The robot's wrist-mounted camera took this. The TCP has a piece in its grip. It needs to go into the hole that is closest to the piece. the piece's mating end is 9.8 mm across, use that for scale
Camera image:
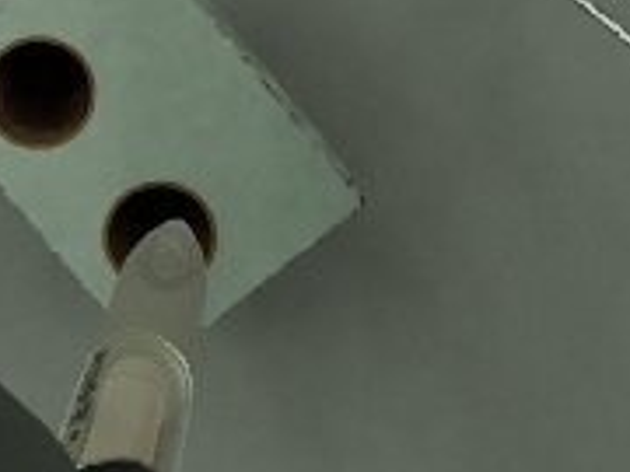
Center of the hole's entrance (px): (159, 237)
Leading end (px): (176, 232)
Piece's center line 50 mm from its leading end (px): (143, 362)
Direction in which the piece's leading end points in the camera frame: [0.17, -0.18, 0.97]
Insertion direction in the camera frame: [0.08, -0.14, 0.99]
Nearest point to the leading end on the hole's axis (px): (165, 288)
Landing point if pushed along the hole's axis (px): (169, 187)
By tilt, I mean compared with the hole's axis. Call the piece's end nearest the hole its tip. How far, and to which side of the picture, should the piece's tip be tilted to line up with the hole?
5.5° to the left
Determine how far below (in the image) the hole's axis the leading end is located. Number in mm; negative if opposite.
-7.0
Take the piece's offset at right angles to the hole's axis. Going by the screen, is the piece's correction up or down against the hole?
The correction is down on the screen.
